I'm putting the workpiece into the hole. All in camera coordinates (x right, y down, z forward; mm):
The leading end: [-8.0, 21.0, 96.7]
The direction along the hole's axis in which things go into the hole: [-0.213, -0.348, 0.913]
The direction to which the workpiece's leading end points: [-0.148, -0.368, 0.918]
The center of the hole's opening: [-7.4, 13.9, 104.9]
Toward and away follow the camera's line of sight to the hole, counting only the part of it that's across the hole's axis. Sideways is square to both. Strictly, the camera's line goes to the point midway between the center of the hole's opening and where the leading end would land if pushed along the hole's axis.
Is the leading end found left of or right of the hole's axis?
left

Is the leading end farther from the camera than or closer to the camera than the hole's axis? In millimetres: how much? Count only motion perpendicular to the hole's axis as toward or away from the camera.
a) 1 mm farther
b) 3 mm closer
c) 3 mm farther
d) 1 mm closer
c

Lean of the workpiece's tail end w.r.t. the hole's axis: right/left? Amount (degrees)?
left, 4 degrees
